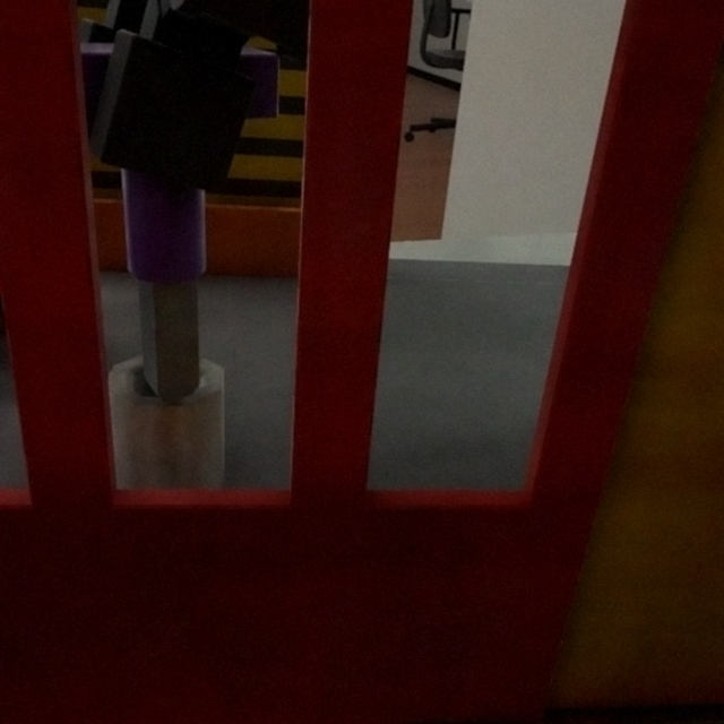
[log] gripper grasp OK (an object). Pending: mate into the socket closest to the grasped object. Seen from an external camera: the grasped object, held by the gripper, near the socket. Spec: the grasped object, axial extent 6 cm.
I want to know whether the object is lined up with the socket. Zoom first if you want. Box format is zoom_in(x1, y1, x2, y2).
zoom_in(30, 210, 340, 520)
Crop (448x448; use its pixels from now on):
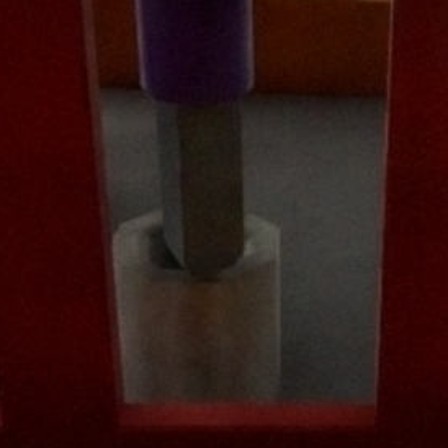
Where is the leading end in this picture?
(205, 263)
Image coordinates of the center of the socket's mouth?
(195, 240)
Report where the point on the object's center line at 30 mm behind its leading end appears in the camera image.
(195, 40)
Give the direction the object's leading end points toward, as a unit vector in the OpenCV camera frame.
[-0.07, 0.89, 0.45]
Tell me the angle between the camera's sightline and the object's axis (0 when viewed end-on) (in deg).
60.7°
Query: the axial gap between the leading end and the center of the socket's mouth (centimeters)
0.2 cm
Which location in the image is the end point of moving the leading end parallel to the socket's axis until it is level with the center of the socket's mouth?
(205, 275)
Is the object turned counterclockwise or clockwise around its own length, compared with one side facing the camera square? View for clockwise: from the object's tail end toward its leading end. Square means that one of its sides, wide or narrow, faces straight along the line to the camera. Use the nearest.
Counterclockwise
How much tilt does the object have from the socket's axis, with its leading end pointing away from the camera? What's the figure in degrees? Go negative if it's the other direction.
-0.3
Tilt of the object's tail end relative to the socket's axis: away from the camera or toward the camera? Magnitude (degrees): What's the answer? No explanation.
Away, 0.3°
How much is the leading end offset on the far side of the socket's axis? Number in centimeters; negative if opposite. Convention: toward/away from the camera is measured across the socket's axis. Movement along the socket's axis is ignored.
-1.0
